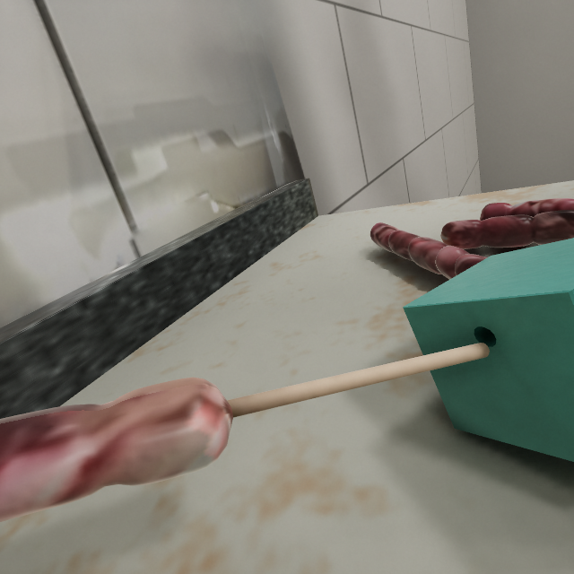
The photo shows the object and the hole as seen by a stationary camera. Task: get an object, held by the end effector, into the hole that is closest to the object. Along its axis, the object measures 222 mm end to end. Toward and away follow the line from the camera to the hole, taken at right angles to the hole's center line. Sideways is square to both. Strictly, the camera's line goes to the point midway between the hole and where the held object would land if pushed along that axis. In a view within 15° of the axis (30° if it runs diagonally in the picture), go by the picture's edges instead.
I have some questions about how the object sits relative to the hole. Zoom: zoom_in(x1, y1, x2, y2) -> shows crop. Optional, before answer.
zoom_in(420, 300, 550, 430)
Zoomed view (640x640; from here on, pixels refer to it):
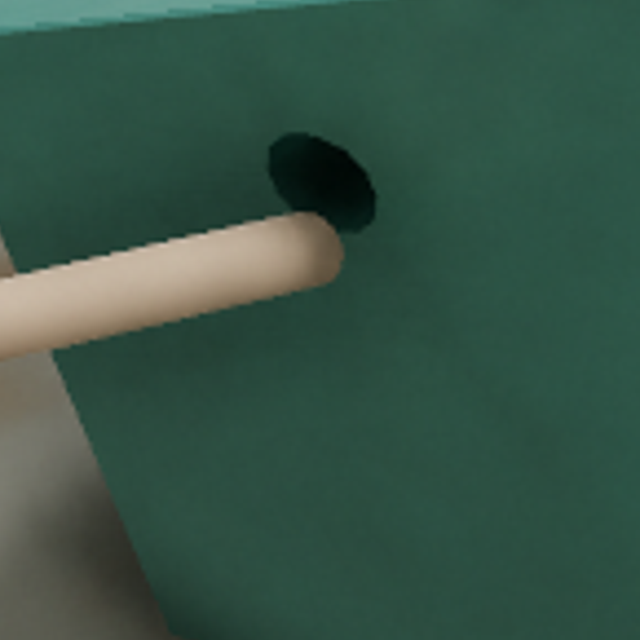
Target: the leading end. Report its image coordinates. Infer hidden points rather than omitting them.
[321, 245]
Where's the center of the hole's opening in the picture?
[320, 182]
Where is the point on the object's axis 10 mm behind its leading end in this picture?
[175, 281]
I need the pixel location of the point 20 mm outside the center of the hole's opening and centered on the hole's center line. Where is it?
[87, 347]
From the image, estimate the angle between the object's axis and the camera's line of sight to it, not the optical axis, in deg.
50
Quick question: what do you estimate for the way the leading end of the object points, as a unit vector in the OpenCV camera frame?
[0.95, -0.16, 0.27]
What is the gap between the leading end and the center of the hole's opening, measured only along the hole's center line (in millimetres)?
2.9
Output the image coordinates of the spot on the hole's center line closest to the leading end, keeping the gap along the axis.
[288, 205]
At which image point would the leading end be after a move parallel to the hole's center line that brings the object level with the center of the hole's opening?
[353, 222]
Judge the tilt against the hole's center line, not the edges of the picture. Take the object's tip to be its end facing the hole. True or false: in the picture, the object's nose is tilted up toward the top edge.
False
